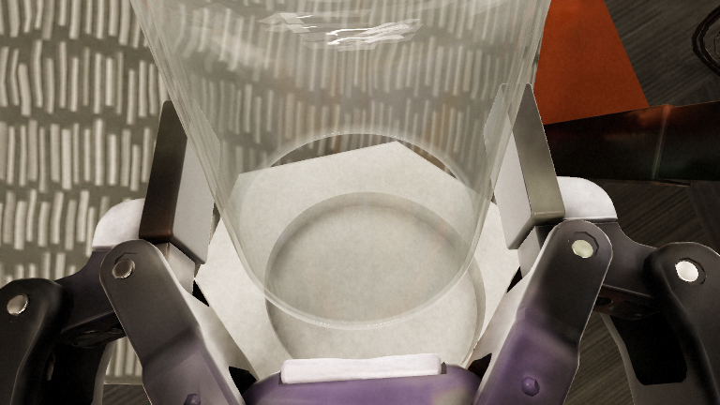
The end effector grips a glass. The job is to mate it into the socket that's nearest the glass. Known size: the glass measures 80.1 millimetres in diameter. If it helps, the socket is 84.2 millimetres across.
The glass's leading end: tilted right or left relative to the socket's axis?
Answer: right
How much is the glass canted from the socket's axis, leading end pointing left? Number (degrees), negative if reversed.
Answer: -8
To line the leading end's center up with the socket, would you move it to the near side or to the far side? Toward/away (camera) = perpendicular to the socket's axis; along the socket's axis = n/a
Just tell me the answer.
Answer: near side
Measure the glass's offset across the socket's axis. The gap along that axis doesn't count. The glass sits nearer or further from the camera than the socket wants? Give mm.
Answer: Further, 6.0 mm.
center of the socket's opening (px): (377, 280)
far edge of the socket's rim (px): (395, 195)
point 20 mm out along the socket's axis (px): (385, 254)
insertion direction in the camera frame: [-0.11, 0.59, 0.80]
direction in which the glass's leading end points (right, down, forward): [0.02, 0.60, 0.80]
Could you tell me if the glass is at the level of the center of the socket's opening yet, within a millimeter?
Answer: no
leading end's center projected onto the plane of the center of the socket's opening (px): (348, 258)
